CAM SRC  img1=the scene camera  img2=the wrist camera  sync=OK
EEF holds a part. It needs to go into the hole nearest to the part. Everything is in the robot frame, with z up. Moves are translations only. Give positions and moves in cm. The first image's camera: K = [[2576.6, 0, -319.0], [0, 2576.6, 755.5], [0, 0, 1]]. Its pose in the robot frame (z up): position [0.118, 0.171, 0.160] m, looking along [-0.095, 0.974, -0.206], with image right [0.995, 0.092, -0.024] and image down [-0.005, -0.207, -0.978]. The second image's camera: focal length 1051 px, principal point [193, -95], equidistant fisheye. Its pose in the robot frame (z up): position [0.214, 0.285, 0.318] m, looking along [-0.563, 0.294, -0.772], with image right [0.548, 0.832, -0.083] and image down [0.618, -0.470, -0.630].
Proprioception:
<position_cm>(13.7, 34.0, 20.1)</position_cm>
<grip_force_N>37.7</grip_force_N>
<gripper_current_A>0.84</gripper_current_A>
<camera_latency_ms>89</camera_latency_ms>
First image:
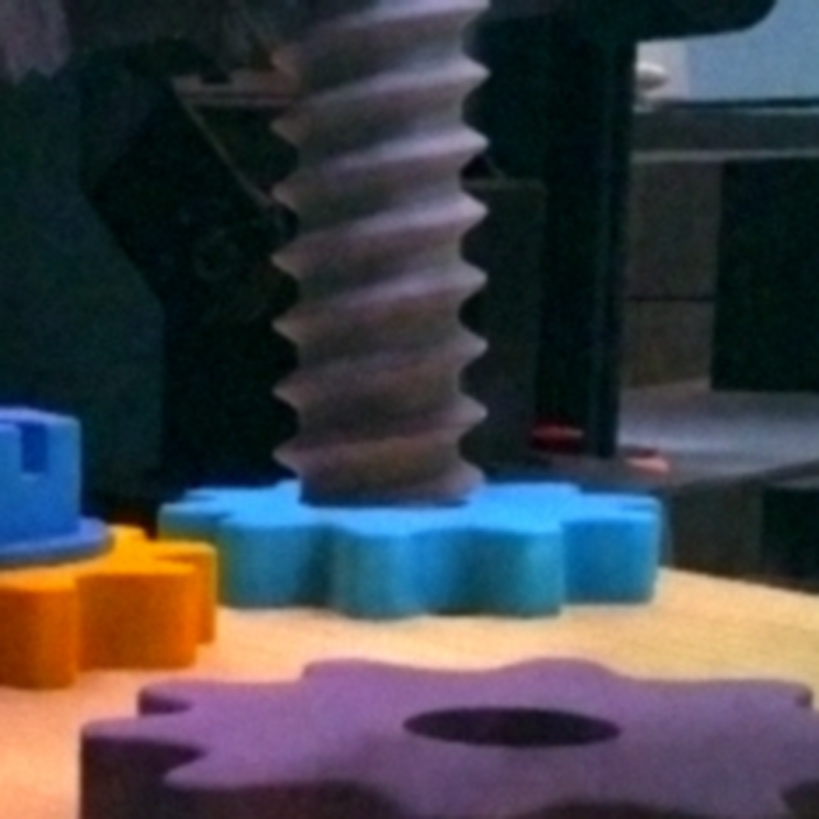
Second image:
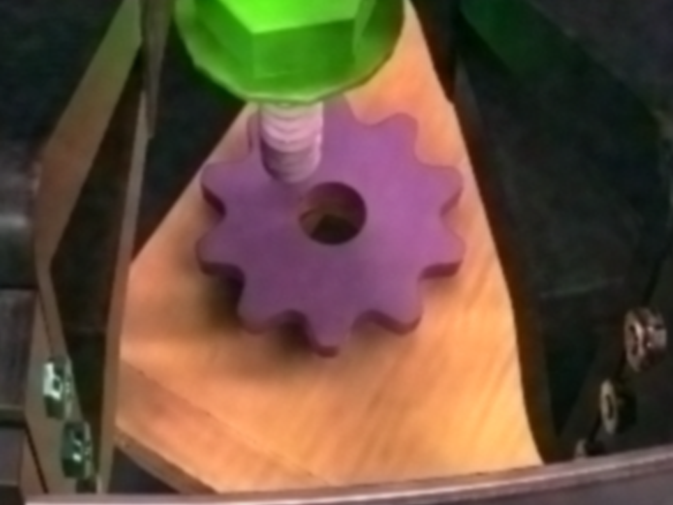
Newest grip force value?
37.7 N
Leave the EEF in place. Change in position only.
(0.0, 0.0, 0.0)
